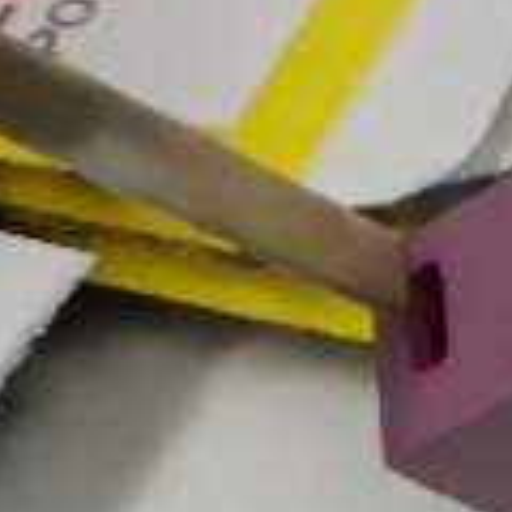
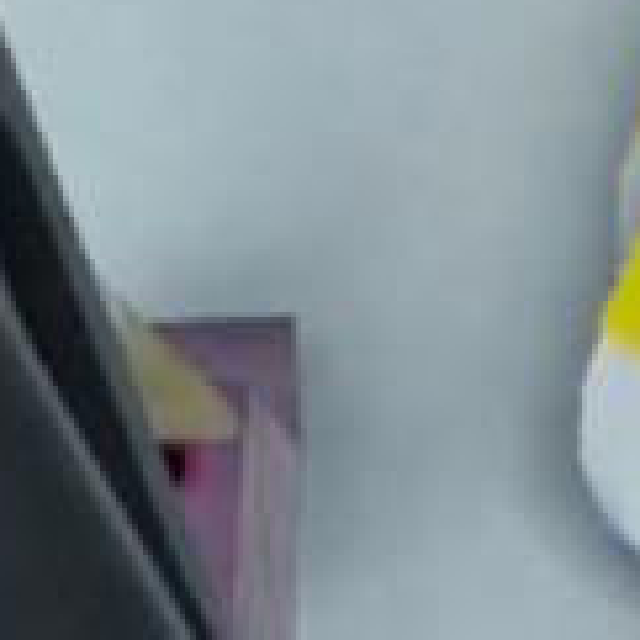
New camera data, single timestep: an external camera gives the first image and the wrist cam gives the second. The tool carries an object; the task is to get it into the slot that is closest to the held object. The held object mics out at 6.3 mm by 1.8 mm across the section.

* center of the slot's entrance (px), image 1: (426, 316)
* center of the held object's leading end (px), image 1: (392, 276)
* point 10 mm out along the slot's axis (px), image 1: (309, 253)
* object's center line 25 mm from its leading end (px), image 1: (74, 119)
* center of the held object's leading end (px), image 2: (184, 424)
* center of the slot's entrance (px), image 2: (120, 459)
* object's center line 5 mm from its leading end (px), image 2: (161, 403)
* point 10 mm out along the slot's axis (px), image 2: (79, 418)
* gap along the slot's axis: 1 mm
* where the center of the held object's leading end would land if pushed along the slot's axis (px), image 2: (187, 427)
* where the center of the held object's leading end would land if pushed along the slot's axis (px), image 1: (400, 280)
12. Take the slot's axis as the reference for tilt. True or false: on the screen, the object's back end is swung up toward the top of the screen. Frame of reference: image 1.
False
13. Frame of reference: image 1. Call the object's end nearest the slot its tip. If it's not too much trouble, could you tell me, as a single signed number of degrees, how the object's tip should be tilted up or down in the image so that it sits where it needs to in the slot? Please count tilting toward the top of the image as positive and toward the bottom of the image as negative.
-2°
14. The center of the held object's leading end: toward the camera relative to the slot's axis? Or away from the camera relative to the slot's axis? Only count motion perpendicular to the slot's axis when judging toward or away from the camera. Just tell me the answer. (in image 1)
away
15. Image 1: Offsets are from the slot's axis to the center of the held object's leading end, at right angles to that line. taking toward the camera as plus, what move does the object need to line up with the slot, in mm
+4 mm
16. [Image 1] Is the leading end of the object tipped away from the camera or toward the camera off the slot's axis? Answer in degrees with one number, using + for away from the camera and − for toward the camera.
+2
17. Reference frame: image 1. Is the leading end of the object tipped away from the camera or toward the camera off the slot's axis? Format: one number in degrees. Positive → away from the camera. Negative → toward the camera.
+2
